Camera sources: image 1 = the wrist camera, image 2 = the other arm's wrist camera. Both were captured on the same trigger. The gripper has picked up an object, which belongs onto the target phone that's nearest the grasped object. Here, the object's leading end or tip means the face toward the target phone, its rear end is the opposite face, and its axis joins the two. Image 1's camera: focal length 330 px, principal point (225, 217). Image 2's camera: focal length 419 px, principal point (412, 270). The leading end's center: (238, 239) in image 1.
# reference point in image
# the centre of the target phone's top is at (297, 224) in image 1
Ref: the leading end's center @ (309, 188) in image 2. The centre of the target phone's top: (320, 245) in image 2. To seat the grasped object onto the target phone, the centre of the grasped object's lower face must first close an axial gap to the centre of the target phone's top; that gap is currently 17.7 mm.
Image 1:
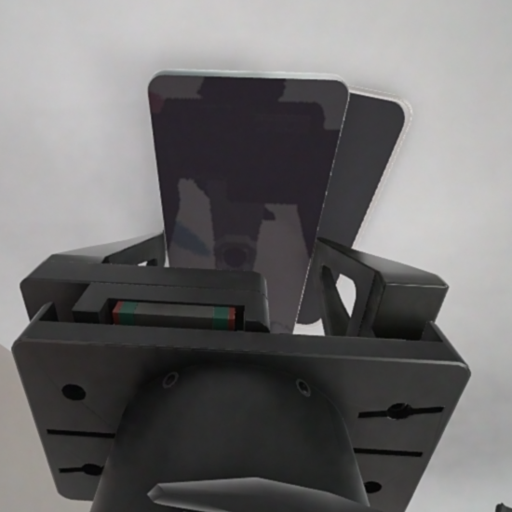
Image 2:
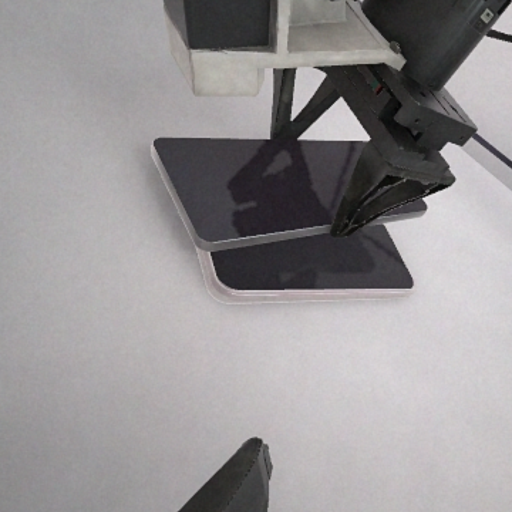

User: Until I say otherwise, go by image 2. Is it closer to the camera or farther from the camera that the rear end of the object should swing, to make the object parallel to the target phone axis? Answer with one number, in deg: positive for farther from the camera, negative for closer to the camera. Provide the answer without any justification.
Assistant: 7

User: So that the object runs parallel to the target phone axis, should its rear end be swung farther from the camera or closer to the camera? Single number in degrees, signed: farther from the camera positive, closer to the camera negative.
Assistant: 7

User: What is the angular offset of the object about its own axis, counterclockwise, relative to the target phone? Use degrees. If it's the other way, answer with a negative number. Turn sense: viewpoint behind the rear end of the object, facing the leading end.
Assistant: 9

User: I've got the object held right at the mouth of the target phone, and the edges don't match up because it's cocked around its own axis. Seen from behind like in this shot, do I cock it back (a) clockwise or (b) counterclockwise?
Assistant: a

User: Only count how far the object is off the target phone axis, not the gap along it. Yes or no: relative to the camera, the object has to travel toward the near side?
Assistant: Yes

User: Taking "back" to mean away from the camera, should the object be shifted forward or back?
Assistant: forward

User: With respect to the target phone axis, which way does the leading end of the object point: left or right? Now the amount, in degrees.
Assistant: right, 6°

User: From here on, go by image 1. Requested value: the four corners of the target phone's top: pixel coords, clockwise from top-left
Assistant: (266, 74), (414, 104), (318, 327), (214, 310)

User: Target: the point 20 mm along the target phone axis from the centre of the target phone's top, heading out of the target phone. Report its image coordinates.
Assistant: (303, 243)

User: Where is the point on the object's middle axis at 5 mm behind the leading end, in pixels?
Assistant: (238, 245)

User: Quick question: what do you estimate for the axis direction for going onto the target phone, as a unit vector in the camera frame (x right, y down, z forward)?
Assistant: [0.04, -0.46, 0.89]

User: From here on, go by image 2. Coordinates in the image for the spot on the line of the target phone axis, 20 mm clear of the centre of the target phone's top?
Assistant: (336, 225)

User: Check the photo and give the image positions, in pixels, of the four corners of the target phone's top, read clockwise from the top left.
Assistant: (190, 186), (381, 217), (418, 289), (219, 291)

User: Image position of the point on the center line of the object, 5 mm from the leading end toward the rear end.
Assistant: (312, 183)

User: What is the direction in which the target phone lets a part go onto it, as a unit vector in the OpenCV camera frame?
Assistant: [-0.60, 0.60, 0.53]

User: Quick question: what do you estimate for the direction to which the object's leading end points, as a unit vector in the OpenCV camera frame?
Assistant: [-0.49, 0.57, 0.66]

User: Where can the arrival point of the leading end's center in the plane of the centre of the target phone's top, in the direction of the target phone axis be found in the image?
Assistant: (297, 207)

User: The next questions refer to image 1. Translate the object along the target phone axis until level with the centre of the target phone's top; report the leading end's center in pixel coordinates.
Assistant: (239, 223)
